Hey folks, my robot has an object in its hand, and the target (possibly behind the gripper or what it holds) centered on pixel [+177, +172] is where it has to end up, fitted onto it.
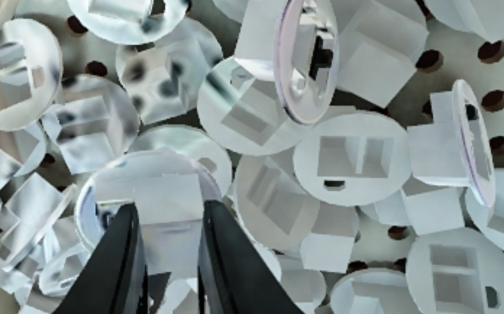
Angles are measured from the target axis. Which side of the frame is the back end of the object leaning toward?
Right

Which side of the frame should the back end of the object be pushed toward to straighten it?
Left

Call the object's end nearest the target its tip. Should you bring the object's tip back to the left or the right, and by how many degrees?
The right, 12°

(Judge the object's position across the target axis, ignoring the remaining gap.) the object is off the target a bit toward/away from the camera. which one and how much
toward, 14.6 mm

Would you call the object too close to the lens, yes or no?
Yes

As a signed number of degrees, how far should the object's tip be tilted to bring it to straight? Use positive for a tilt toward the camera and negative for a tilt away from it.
+3°

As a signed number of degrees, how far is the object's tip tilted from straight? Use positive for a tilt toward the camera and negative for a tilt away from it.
-3°

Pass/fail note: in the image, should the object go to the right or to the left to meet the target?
To the right
